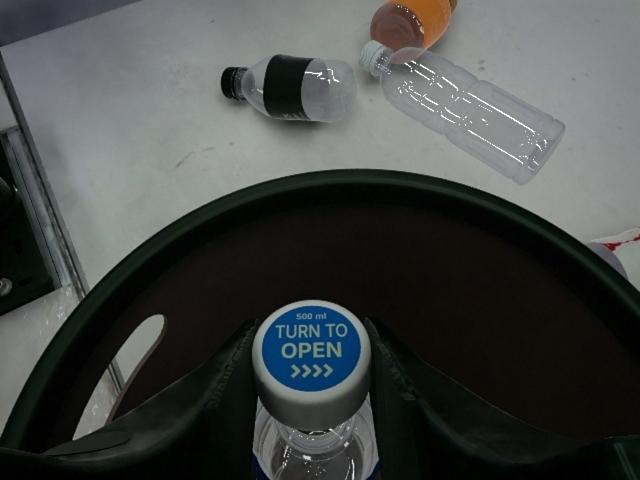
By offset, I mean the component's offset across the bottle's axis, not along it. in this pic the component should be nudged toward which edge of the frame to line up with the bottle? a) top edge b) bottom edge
a

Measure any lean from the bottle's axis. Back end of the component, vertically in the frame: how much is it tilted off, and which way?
14°, up

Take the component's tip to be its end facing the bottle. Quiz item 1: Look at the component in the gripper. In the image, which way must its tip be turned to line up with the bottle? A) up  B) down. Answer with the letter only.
A

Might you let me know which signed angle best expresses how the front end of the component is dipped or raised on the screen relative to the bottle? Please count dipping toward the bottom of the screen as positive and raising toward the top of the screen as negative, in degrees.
+14°
